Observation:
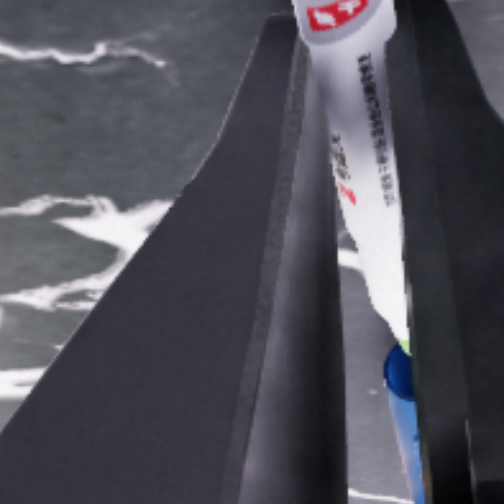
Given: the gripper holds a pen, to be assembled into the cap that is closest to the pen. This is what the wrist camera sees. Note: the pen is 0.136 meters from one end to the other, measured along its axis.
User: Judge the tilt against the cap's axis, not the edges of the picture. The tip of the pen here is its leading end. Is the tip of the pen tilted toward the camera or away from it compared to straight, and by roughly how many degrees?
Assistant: Away from the camera, 2°

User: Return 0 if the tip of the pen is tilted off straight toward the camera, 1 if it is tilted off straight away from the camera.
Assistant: 1

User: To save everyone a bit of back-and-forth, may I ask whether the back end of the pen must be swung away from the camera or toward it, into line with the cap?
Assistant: Away

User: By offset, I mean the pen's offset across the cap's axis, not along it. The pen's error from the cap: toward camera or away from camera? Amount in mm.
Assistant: Toward camera, 2.5 mm.

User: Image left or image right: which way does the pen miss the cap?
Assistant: Image left
